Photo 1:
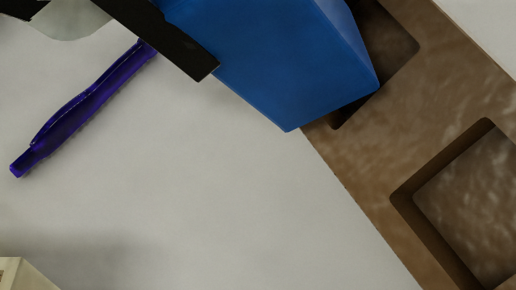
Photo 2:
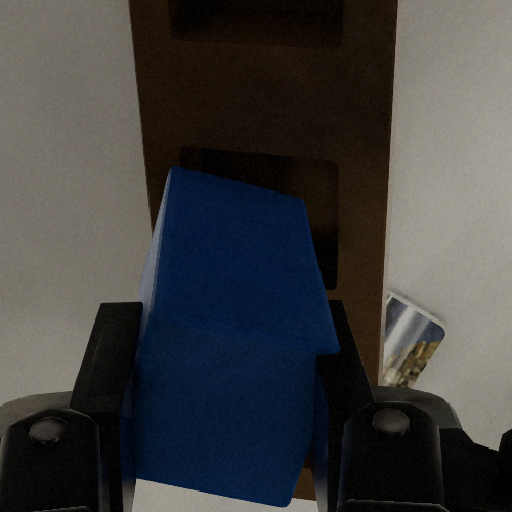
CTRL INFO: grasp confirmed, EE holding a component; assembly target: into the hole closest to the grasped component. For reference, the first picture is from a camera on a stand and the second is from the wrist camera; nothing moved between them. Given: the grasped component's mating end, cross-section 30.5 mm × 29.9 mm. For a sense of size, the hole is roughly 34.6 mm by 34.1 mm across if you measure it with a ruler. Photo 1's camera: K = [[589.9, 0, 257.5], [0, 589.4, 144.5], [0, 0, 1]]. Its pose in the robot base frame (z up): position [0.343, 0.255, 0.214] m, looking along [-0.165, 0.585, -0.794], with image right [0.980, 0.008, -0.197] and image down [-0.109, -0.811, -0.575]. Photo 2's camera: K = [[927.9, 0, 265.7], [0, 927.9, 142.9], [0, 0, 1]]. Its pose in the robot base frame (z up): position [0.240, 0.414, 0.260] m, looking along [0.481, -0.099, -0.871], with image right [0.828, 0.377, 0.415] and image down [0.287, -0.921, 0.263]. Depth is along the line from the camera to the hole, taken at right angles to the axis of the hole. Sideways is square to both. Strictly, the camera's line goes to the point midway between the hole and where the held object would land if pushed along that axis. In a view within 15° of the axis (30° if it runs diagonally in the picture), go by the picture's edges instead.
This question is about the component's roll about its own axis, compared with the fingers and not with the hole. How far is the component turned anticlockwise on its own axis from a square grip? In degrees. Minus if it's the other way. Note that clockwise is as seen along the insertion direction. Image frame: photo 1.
-14.9
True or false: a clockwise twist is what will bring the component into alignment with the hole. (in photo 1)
False
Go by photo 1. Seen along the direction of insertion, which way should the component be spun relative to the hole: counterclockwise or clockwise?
It should be spun counterclockwise.
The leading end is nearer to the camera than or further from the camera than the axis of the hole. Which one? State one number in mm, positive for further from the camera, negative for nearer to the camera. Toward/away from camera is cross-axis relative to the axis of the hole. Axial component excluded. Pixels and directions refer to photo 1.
+0.9
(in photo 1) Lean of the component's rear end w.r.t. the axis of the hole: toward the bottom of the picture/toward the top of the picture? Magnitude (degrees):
Up, 15.9°
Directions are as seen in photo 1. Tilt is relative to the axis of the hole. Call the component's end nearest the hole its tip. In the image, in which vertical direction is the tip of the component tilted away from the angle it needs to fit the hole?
Down
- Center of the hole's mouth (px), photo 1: (340, 50)
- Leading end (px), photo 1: (317, 69)
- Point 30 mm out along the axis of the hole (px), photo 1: (286, 26)
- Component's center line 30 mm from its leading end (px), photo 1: (265, 14)
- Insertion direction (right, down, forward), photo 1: [0.56, 0.06, 0.82]
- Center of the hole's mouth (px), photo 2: (260, 220)
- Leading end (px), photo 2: (222, 244)
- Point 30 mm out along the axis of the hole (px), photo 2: (232, 309)
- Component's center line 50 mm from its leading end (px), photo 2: (221, 376)
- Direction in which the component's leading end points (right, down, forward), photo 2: [-0.04, -0.33, 0.94]
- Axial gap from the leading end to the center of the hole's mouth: 6.8 mm
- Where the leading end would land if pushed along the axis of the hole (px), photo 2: (228, 226)
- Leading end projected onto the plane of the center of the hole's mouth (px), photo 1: (328, 73)
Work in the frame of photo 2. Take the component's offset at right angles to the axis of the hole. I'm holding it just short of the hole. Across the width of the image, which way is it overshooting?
To the left.
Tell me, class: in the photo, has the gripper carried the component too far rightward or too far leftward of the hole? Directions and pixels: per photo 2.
It has carried it too far leftward.
